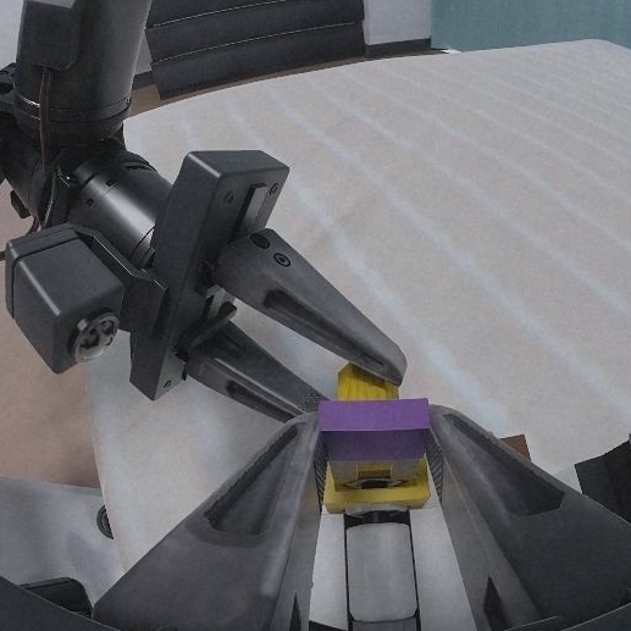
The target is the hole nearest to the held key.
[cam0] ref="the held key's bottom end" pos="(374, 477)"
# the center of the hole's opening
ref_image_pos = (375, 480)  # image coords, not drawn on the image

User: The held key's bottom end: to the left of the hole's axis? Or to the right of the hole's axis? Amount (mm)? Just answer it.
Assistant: left, 0.4 mm

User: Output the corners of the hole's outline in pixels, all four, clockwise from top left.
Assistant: (334, 472), (415, 467), (417, 486), (334, 491)

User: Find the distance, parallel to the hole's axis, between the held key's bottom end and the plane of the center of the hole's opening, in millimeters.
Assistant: Unclear from nearly end-on: roughly 0 to 10 mm. A side view would settle it.

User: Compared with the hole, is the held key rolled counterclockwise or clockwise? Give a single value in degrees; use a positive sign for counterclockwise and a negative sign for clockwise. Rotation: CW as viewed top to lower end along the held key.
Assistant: -2

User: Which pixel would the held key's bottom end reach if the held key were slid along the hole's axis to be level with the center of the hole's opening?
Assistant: (374, 479)

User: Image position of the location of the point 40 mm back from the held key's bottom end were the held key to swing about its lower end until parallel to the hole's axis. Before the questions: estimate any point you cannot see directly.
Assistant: (376, 433)

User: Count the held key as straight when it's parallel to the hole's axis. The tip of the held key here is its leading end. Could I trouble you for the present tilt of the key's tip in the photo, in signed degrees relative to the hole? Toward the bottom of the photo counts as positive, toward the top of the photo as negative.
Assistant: +5°

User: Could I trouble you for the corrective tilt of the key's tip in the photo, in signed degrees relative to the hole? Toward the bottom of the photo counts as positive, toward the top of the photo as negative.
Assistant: -5°

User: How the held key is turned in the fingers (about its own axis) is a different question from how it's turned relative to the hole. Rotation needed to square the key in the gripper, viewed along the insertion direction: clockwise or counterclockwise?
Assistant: Counterclockwise

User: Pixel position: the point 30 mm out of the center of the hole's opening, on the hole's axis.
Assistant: (377, 451)

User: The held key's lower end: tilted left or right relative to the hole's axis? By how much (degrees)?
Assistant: right, 1°

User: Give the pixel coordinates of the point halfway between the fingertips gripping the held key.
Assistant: (373, 429)
